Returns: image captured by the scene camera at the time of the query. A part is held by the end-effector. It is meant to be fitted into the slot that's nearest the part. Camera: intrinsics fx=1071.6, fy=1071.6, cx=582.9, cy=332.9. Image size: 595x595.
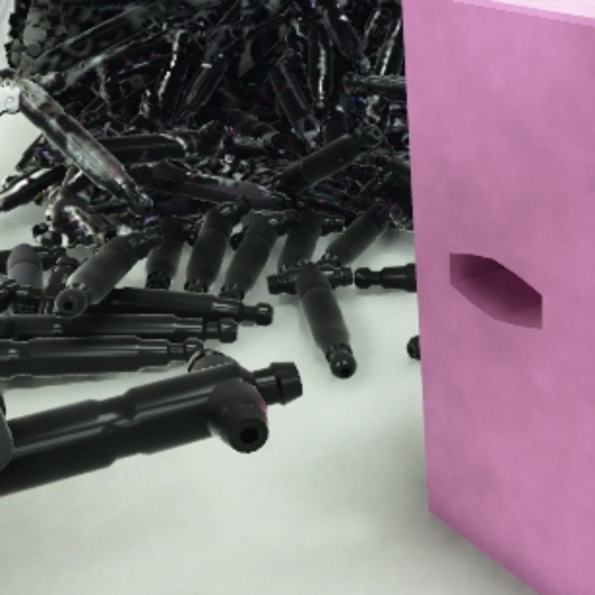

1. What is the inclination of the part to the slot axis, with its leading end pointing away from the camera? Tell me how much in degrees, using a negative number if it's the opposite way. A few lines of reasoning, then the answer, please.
If it were straight, the part would be seen about 67° from end-on
It's seen about 79° from end-on
Its tail end leans 79 - 67 = 12° away from the camera, so its leading end points toward the camera
Final answer: -12
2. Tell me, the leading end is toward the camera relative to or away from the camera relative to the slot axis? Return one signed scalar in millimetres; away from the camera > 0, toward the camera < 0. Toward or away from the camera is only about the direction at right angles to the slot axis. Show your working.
Leading end at [296, 378], slot at [493, 289]
Gap along the axis ≈ 32.7 mm
Pushed straight in, it lands at [502, 313]
Its miss has a component of 1.3 px toward the camera
Scale that way ≈ 3.86 px/mm
Offset = 1.3 / 3.86 = 0.3 mm
Final answer: -0.3
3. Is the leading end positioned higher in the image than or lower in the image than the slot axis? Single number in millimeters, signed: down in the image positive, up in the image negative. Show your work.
Leading end at [296, 378], slot at [493, 289]
Gap along the axis ≈ 32.7 mm
Pushed straight in, it lands at [502, 313]
Its miss has a component of 25.8 px down in the image
Scale that way ≈ 6.91 px/mm
Offset = 25.8 / 6.91 = 3.7 mm
Final answer: 3.7
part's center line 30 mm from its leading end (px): [38, 449]
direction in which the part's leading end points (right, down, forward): [0.86, -0.25, 0.44]
